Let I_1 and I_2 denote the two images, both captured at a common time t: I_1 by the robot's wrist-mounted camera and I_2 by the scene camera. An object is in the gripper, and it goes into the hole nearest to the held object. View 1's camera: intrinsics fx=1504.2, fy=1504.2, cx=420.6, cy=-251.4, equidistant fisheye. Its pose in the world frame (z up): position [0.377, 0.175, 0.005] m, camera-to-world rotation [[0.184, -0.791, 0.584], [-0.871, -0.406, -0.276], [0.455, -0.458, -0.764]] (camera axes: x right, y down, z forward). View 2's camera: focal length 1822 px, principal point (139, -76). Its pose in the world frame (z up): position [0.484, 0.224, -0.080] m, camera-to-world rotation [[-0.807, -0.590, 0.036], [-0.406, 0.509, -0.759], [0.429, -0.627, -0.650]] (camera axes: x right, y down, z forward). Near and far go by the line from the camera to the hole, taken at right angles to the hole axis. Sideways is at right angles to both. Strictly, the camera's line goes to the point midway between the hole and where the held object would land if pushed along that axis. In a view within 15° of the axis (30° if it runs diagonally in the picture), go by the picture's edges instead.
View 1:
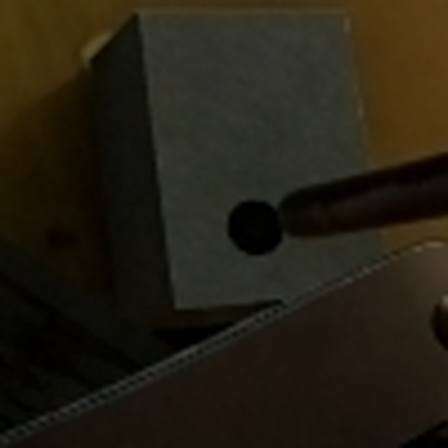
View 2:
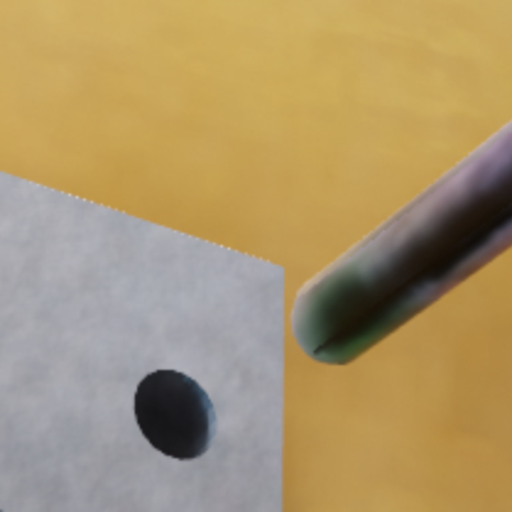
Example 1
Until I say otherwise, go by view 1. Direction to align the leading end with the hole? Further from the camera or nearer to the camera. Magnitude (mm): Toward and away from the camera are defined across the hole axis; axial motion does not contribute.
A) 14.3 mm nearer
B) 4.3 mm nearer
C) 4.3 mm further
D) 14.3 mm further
C
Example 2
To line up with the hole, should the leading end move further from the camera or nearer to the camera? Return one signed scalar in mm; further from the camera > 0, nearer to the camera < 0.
4.3
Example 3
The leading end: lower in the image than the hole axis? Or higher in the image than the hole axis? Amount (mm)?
1.4 mm lower
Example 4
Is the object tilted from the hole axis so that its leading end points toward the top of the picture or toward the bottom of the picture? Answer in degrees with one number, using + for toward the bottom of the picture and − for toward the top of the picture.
-7
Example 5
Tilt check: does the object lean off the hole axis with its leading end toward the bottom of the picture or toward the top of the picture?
up
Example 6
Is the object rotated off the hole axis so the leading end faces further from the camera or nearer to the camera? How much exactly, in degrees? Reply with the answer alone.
2° further
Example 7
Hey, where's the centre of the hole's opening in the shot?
(255, 227)
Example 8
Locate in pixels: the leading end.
(298, 214)
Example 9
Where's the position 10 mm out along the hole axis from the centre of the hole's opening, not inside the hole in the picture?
(276, 216)
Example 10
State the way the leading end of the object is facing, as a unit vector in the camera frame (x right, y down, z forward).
[-0.48, 0.35, 0.81]
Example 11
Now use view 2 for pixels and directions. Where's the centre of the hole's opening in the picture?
(175, 413)
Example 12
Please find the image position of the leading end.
(316, 332)
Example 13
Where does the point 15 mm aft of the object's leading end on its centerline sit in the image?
(408, 263)
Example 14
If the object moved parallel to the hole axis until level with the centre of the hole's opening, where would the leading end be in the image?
(197, 449)
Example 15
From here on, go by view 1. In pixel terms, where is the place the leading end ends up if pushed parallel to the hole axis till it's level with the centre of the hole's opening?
(239, 244)
